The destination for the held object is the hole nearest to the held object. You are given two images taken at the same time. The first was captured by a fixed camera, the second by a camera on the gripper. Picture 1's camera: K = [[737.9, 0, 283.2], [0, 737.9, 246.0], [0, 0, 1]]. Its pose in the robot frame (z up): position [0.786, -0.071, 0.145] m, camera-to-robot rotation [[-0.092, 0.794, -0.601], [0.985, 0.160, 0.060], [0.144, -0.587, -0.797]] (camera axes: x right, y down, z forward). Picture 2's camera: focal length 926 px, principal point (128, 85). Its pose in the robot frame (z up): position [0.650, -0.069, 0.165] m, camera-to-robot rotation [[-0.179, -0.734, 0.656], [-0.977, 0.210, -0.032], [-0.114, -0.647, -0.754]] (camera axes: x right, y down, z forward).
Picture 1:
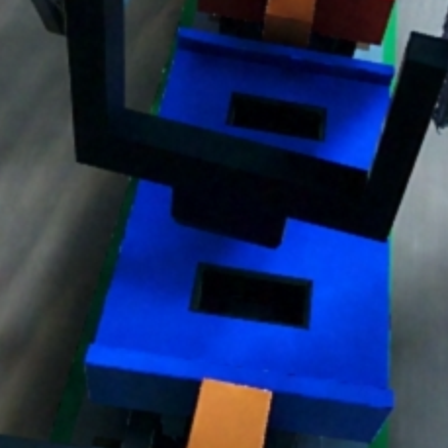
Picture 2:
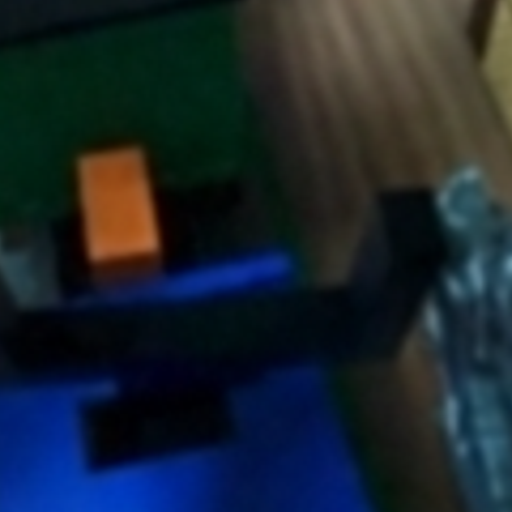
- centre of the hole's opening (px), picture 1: (252, 295)
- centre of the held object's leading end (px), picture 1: (230, 225)
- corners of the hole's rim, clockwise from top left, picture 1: (202, 266), (307, 283), (304, 324), (194, 307)
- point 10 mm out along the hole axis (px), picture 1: (258, 267)
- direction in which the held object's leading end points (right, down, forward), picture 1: [-0.15, 0.68, 0.72]
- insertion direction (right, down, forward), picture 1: [-0.14, 0.59, 0.80]
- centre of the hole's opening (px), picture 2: (155, 420)
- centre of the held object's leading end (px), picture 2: (188, 366)
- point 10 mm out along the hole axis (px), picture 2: (149, 395)
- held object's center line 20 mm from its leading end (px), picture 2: (183, 317)
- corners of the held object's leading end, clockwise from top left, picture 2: (119, 346), (253, 336), (260, 388), (121, 398)
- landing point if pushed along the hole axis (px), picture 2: (196, 419)
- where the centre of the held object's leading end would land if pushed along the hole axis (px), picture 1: (221, 285)
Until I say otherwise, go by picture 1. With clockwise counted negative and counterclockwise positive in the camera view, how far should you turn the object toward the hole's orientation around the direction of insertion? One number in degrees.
+8.2°
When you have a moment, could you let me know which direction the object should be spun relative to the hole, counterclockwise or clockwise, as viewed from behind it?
Counterclockwise
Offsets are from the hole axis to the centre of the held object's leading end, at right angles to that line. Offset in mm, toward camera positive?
-1.1 mm
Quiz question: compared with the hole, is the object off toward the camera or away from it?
Away from it
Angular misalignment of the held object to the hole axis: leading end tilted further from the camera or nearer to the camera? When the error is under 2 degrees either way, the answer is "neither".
nearer
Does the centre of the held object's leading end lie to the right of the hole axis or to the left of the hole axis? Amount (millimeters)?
6.4 mm left
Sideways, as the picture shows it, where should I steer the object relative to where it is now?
Further right
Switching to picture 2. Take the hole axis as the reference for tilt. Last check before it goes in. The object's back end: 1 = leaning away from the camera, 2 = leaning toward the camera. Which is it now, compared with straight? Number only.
2
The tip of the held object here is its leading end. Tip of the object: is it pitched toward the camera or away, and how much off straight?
Away, 7.0°
